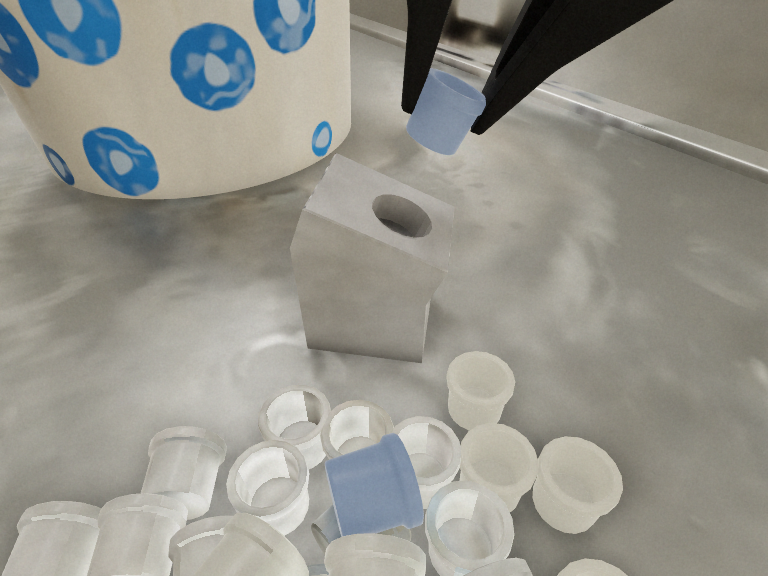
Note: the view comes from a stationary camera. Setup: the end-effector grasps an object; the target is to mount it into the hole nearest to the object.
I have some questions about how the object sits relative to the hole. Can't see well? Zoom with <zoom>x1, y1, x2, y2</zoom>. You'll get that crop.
<zoom>260, 40, 510, 290</zoom>
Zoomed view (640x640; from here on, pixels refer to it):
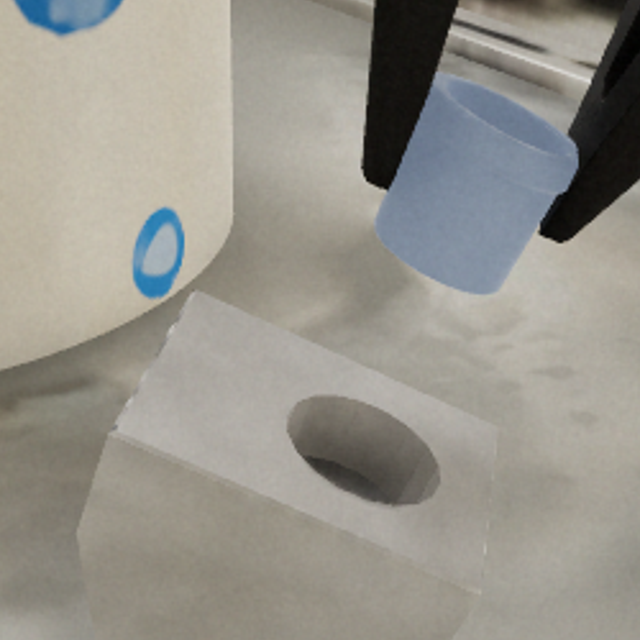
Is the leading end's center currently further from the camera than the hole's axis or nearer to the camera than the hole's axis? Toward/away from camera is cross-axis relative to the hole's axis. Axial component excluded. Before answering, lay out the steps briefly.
Leading end at (436,257), hole at (364,448)
Gap along the axis ≈ 21.9 mm
Pushed straight in, it lands at (362,405)
Its miss has a component of 36.9 px further from the camera
Scale that way ≈ 4.12 px/mm
Offset = 36.9 / 4.12 = 9.0 mm
=> further
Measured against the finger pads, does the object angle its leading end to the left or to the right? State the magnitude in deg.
left, 5°
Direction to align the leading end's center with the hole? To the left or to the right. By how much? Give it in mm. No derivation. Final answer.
right, 2.7 mm
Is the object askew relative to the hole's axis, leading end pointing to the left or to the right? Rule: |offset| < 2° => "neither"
neither
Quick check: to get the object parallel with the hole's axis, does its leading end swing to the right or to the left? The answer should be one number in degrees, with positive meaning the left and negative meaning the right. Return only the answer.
-1
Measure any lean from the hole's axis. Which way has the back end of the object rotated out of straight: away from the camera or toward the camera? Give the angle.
Away from the camera, 5°
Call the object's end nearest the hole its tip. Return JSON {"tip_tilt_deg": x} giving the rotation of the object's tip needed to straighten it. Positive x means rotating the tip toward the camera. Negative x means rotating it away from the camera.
{"tip_tilt_deg": -5}
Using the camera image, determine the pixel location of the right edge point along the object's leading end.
(499,291)
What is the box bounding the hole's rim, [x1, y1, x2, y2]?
[287, 395, 440, 506]
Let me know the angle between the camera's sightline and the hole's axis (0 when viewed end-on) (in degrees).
58°
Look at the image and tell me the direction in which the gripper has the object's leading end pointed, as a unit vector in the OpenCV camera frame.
[-0.41, 0.71, 0.58]
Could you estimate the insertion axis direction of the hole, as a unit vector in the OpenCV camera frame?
[-0.37, 0.66, 0.65]
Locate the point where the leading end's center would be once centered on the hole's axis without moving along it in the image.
(442,297)
